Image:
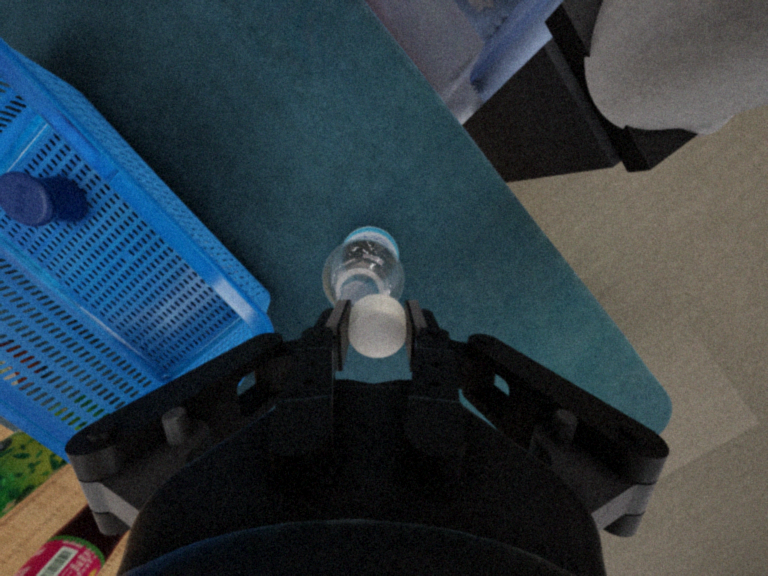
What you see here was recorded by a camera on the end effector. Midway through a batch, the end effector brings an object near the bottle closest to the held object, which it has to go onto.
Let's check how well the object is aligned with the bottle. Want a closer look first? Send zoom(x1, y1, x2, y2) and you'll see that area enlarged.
zoom(310, 230, 470, 390)
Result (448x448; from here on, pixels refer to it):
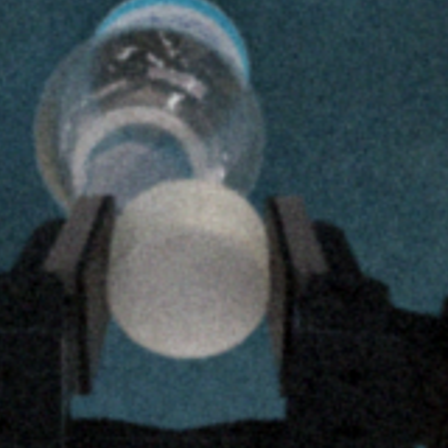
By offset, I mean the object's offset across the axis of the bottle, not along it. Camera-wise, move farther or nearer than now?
Nearer
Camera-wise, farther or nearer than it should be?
Farther
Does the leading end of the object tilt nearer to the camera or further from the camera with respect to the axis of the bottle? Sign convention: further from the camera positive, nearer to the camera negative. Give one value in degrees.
-7
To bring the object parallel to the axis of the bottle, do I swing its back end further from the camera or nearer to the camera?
nearer
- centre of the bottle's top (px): (133, 200)
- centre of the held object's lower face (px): (190, 247)
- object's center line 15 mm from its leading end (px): (188, 291)
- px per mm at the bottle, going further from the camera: 4.5
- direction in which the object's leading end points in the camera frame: [0.00, -0.42, 0.91]
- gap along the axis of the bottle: 9.9 mm
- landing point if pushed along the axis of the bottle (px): (191, 228)
